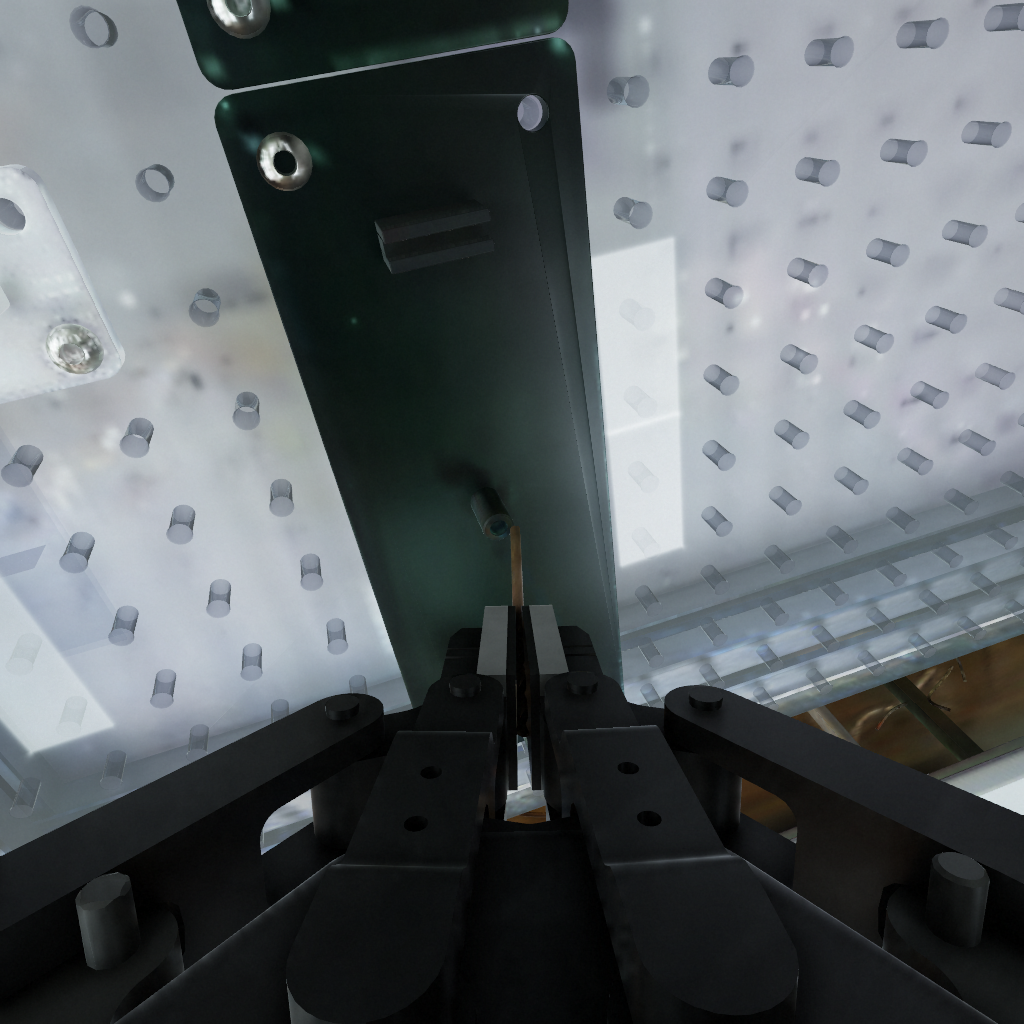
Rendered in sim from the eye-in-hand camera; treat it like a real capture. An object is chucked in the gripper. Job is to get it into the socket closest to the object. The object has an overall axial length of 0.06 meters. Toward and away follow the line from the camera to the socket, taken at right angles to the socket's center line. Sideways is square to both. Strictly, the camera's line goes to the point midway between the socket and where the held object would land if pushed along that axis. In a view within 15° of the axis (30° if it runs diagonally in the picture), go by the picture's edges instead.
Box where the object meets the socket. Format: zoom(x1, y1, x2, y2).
zoom(480, 480, 600, 600)
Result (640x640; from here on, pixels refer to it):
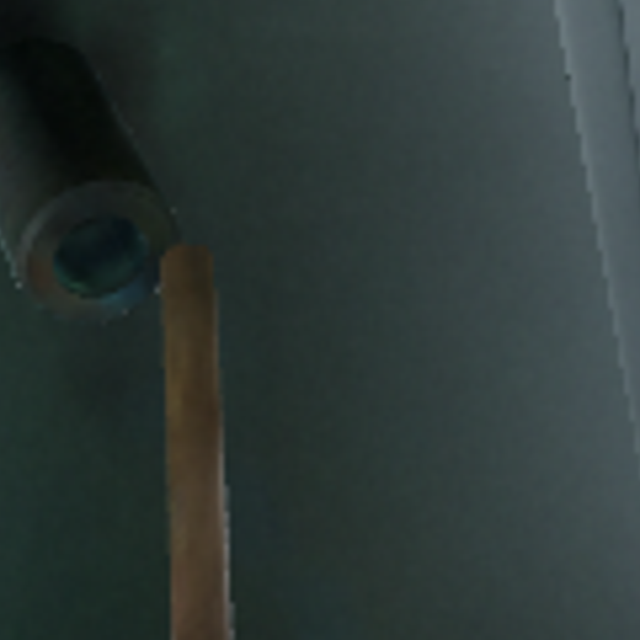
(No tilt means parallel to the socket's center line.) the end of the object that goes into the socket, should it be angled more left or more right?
left
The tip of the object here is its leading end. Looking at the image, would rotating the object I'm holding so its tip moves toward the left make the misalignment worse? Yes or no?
No
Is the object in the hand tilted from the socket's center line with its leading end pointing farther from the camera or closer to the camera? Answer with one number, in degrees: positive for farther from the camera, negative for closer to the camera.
0
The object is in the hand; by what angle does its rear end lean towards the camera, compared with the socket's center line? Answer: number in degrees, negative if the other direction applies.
0
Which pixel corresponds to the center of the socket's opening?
[100, 257]
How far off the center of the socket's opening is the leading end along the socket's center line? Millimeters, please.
0.7 mm
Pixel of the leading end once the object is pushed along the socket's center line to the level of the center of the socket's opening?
[183, 251]
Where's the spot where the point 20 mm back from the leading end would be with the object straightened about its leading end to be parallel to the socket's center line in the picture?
[320, 509]
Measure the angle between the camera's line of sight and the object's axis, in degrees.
40°
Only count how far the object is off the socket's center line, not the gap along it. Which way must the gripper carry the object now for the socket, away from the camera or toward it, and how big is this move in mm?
Toward the camera, 2.0 mm.
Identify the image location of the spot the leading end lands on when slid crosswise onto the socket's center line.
[104, 265]
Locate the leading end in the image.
[187, 259]
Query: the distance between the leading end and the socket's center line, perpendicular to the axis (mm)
4.1 mm
